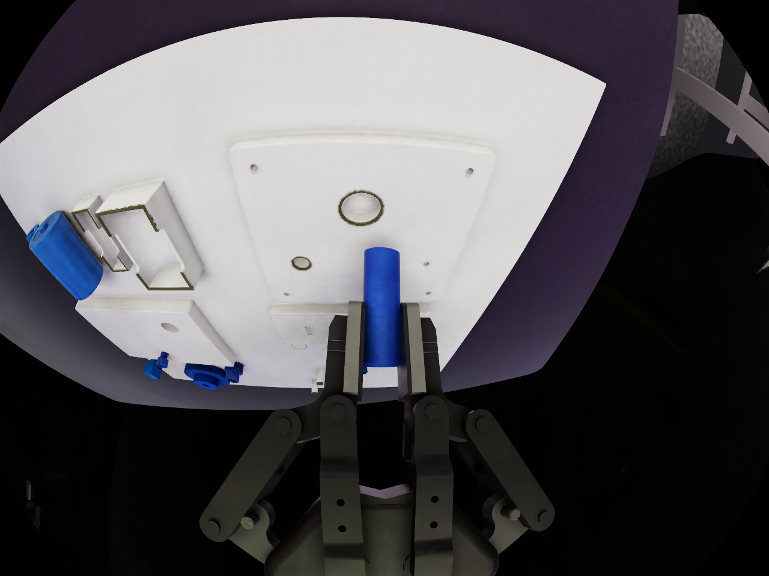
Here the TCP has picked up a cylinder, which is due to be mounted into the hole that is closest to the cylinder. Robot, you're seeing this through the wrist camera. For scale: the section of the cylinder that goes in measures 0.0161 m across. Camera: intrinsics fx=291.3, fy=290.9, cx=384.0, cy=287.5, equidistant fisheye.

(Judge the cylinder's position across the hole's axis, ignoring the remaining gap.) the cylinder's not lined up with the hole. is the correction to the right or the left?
to the left
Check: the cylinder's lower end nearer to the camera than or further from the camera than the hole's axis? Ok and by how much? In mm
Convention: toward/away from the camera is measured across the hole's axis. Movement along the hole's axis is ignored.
Further, 10.3 mm
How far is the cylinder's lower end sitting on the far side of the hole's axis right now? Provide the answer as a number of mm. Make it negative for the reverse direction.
10.3
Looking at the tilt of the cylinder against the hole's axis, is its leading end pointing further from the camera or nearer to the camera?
Nearer
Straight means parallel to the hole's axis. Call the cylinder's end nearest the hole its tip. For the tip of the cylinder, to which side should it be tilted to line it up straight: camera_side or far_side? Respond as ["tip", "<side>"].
["tip", "far_side"]
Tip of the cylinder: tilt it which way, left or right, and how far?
4° to the left
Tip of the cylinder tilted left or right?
Right
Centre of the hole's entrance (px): (361, 209)
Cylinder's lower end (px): (382, 251)
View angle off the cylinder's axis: 73°
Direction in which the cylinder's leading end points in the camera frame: [0.01, -0.98, 0.18]
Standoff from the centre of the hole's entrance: 17.5 mm
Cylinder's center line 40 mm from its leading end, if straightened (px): (389, 334)
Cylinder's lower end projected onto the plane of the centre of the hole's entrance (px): (379, 225)
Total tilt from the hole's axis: 26°
